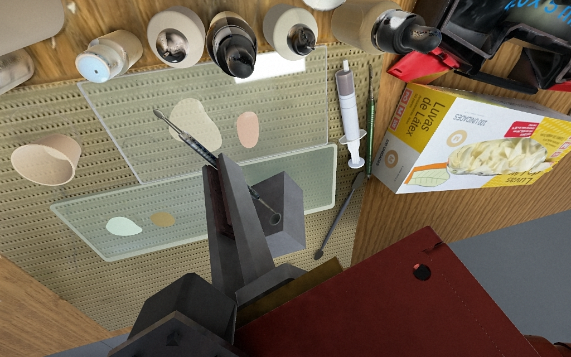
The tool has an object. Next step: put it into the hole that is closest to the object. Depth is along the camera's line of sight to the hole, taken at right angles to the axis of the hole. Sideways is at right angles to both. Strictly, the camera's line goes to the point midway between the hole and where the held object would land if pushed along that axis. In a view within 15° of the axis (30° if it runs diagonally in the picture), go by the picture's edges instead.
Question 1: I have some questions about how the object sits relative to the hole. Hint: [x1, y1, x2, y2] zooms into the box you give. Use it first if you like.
[230, 160, 330, 260]
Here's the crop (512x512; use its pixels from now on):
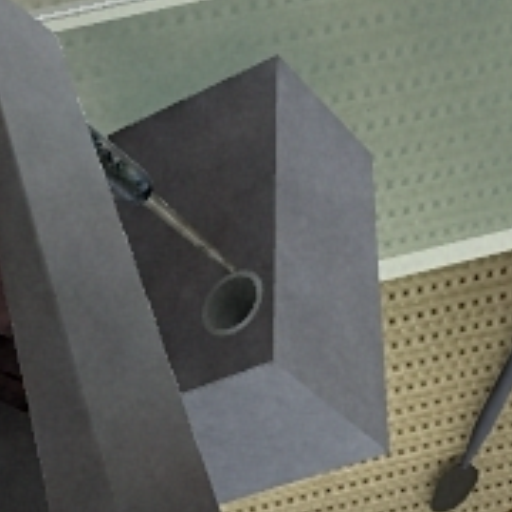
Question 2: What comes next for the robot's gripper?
Shift the object 4 mm toward the bottom of the picture. Then guide it straight in.
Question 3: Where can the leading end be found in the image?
(234, 270)
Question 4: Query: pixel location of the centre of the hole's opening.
(232, 302)
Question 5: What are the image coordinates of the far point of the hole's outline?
(216, 289)
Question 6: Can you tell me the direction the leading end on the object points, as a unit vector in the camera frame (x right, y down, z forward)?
[0.56, 0.58, 0.59]
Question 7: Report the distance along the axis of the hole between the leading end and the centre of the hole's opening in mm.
6 mm
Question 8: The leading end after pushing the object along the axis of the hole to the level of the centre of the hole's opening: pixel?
(252, 286)
